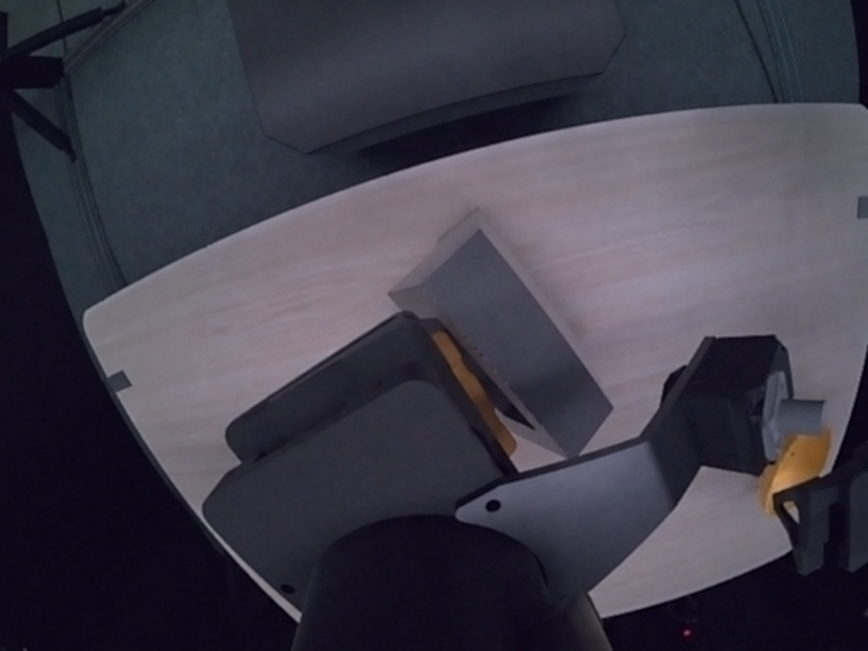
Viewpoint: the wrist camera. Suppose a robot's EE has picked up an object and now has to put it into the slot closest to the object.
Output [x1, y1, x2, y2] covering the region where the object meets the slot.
[360, 230, 590, 460]
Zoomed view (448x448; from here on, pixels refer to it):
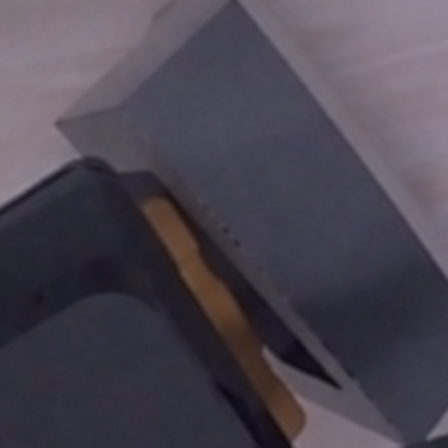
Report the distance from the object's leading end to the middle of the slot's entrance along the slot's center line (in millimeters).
9 mm
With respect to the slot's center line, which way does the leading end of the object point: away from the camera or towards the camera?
away
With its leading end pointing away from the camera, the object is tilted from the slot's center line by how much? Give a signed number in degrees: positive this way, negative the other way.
16
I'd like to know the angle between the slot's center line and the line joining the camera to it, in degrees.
77°
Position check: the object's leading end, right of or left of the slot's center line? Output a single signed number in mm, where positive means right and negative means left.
3
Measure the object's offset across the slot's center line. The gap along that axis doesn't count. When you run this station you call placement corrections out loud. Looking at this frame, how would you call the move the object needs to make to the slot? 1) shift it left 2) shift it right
1
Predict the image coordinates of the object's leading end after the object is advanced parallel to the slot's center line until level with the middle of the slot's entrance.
[235, 287]
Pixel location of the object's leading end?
[212, 313]
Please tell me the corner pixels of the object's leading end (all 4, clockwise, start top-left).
[110, 205], [168, 191], [313, 419], [246, 408]
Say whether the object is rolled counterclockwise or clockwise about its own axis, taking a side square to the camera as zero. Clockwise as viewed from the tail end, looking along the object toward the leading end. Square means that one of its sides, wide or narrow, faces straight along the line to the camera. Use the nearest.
clockwise
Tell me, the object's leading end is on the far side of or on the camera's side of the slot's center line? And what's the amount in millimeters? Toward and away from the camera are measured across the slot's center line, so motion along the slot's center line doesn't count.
Hard to tell from this view: probably between 6 mm to the camera's side and 7 mm to the far side. I'd look again from closer, or from another side.
